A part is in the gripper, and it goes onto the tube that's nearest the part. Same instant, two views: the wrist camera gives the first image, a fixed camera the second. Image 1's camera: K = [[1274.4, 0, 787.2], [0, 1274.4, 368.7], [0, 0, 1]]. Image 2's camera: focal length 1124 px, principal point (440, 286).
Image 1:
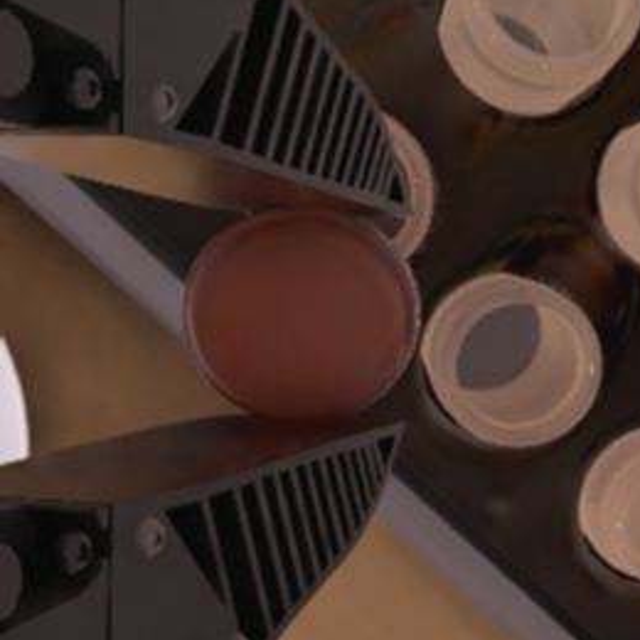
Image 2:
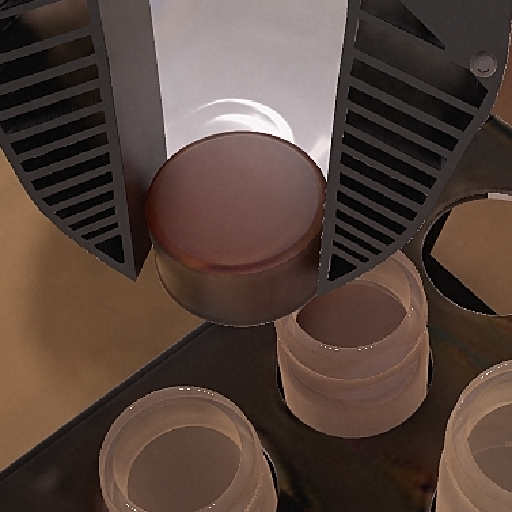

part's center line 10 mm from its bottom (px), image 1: (304, 314)
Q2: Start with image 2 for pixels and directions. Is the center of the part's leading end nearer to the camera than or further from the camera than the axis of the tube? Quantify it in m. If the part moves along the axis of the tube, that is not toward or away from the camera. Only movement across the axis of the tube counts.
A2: further, 0.0074 m
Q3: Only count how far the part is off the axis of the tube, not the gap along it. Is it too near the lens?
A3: No
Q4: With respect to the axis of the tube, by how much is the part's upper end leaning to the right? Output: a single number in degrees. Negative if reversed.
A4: +1.1
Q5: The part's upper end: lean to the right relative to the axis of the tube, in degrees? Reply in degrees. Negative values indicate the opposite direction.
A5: +1.1
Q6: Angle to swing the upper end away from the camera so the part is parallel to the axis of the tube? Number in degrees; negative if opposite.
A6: -0.4
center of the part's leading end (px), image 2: (246, 250)
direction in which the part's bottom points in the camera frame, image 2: [-0.05, 0.54, 0.84]
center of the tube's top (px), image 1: (339, 189)
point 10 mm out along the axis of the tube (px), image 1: (337, 186)
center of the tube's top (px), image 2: (349, 292)
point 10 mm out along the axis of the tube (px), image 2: (347, 260)
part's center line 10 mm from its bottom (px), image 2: (240, 216)
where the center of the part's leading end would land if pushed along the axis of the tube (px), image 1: (311, 309)
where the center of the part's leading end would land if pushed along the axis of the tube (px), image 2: (250, 269)
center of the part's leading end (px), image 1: (309, 311)
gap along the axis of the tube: 0.0060 m
